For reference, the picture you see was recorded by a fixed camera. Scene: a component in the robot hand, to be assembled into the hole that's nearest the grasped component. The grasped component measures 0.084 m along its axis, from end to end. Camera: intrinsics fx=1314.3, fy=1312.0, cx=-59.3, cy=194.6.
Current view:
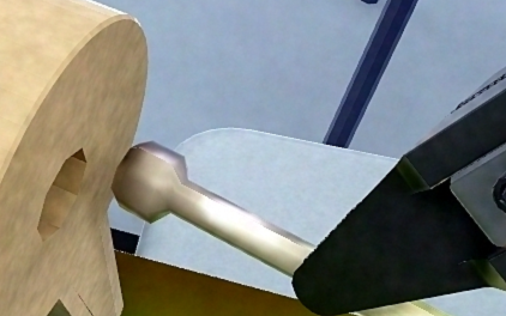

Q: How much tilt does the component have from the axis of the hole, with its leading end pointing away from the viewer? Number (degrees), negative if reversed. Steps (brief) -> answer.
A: If it were straight, the component would be seen about 75° from end-on
It's seen about 70° from end-on
Its rear end leans 75 - 70 = 5° toward the viewer, so its leading end points away from the viewer
Final answer: 5
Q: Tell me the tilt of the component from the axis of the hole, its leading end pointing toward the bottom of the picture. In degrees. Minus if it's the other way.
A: -4
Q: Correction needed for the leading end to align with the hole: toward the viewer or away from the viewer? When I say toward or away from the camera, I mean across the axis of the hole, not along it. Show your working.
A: Leading end at x=127, y=169, hole at x=62, y=195
Gap along the axis ≈ 5.6 mm
Pushed straight in, it lands at x=94, y=155
Its miss has a component of 13.1 px away from the viewer
Scale that way ≈ 1.89 px/mm
Offset = 13.1 / 1.89 = 6.9 mm
Final answer: toward
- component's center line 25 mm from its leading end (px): x=275, y=247
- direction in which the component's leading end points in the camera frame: [-0.77, -0.45, 0.44]
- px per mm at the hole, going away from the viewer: 2.0
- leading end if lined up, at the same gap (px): x=96, y=210
